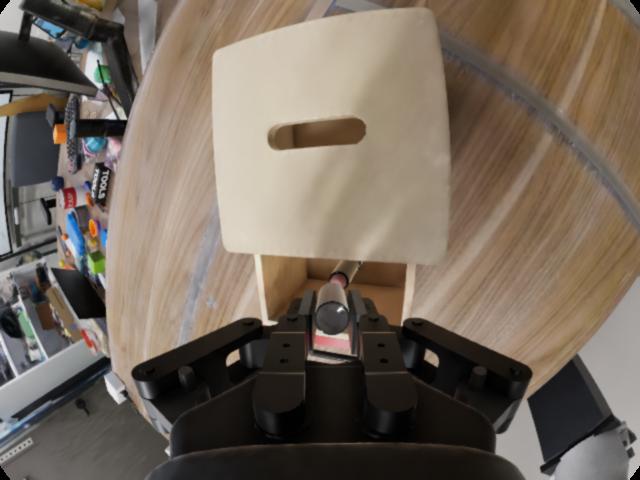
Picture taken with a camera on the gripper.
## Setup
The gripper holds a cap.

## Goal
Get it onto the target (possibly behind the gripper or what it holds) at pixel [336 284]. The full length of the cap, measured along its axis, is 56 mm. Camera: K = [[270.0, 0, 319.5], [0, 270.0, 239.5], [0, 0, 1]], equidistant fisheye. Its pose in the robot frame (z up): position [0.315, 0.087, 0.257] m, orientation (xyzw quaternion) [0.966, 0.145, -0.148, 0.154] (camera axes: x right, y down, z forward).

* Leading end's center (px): (331, 295)
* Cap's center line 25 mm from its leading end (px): (331, 304)
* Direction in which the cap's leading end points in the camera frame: [0.04, 0.00, 1.00]
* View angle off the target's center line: 29°
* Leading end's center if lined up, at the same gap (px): (331, 292)
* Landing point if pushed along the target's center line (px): (336, 288)
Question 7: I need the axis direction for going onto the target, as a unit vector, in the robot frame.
[0.00, 0.00, -1.00]
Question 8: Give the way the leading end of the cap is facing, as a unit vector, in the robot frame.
[-0.21, -0.33, -0.92]
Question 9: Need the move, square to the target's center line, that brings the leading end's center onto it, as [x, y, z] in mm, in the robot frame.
[-1.0, 2.7, 0.0]
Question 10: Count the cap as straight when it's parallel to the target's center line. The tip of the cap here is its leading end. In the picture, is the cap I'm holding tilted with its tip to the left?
Yes
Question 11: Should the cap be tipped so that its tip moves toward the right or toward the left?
Its tip should move toward the right.
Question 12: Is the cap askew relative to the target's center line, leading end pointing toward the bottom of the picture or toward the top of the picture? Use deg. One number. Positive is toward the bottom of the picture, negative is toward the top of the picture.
15
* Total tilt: 23°
